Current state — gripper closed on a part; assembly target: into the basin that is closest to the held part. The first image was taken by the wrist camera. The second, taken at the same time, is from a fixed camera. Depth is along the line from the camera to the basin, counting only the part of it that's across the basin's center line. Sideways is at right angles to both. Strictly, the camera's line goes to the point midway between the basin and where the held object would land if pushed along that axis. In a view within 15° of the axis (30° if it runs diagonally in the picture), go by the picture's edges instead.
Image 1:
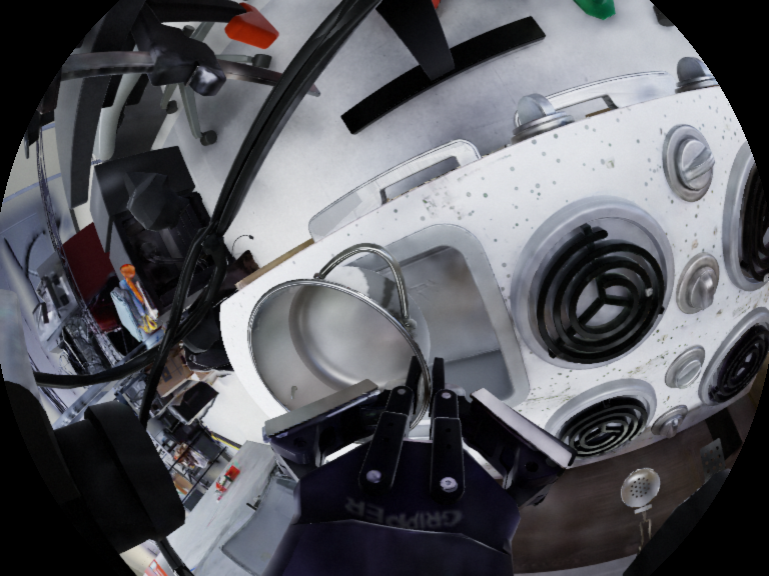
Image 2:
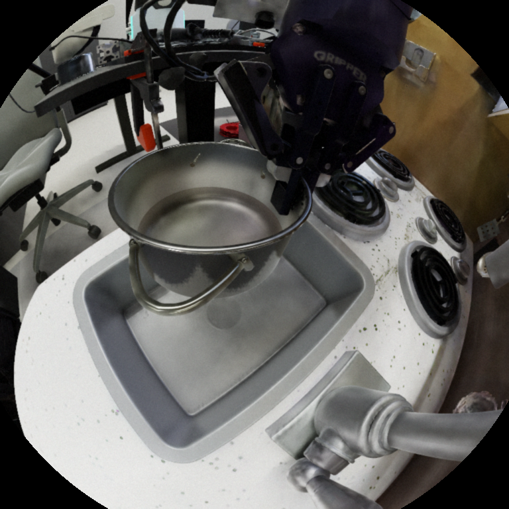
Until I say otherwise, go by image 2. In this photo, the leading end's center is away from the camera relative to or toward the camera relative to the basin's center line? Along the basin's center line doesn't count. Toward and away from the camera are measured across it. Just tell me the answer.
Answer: Away

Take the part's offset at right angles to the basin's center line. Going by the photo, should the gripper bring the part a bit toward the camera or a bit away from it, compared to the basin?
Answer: A bit toward the camera, 41.2 mm.

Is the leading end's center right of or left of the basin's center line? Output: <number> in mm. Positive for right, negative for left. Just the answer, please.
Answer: -9.0

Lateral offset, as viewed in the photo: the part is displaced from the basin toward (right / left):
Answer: Left

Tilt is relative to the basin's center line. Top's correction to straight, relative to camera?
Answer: 9° toward the camera.

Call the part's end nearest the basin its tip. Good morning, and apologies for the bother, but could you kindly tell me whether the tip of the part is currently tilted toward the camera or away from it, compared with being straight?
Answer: Toward

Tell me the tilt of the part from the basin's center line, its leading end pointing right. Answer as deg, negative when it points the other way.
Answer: -3

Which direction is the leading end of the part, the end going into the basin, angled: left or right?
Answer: left
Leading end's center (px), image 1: (359, 333)
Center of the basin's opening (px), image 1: (375, 361)
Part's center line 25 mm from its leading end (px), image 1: (348, 349)
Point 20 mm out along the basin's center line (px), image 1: (367, 376)
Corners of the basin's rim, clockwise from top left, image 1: (259, 320), (456, 238), (517, 398), (336, 417)
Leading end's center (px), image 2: (209, 240)
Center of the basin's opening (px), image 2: (224, 291)
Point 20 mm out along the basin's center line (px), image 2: (224, 281)
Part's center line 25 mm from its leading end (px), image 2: (209, 216)
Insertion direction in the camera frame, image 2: [-0.13, 0.51, 0.85]
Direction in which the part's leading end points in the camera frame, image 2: [-0.16, 0.64, 0.75]
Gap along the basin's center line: 11.9 mm
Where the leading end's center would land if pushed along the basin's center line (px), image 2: (210, 247)
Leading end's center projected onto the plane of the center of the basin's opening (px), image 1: (365, 325)
